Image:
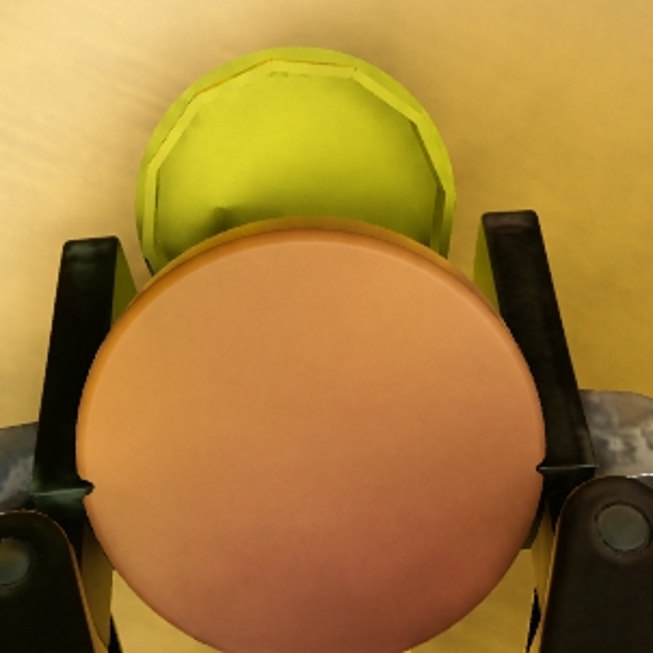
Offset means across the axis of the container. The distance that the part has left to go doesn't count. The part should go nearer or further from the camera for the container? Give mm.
Nearer, 18 mm.
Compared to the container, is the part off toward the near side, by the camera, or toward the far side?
Toward the far side, 18 mm.
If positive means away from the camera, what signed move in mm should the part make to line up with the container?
-18 mm
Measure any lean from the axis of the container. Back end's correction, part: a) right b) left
a
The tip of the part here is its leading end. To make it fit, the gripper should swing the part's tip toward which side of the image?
Left
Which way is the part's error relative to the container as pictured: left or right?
Left
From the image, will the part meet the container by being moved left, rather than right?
No
